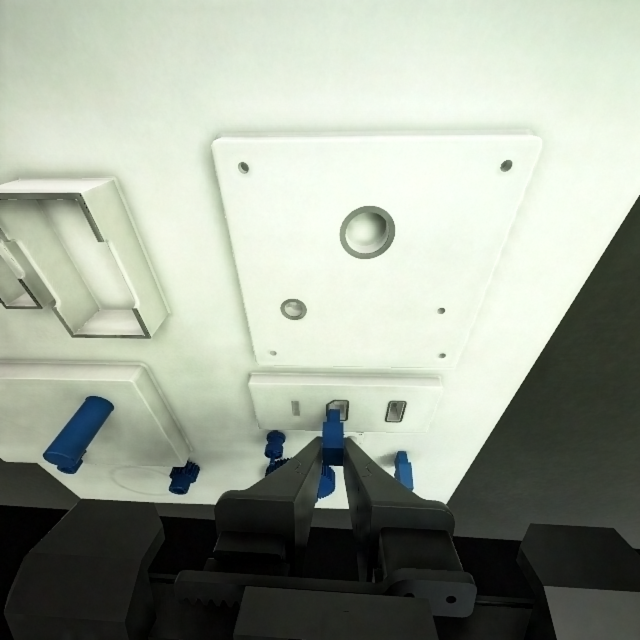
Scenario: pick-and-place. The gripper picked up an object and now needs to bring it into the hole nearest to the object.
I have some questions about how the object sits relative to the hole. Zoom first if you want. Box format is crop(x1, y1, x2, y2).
crop(280, 370, 380, 470)
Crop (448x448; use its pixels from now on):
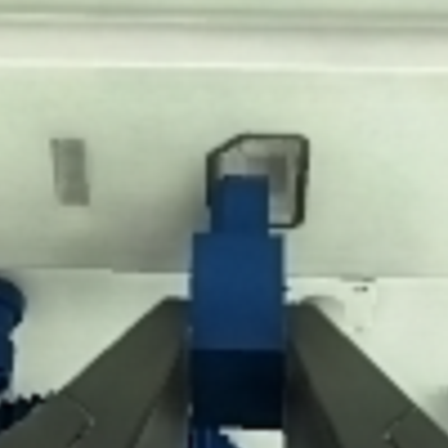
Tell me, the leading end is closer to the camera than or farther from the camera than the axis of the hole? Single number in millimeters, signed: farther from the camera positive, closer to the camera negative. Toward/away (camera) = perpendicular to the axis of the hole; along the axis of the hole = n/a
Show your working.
Leading end at [240, 209], hole at [256, 182]
Gap along the axis ≈ 3.4 mm
Pushed straight in, it lands at [240, 188]
Its miss has a component of 6.1 px farther from the camera
Scale that way ≈ 4.14 px/mm
Offset = 6.1 / 4.14 = 1.5 mm
Answer: 1.5
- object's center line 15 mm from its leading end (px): [238, 308]
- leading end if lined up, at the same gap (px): [257, 203]
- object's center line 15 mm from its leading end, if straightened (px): [240, 307]
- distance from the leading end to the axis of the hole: 2.8 mm
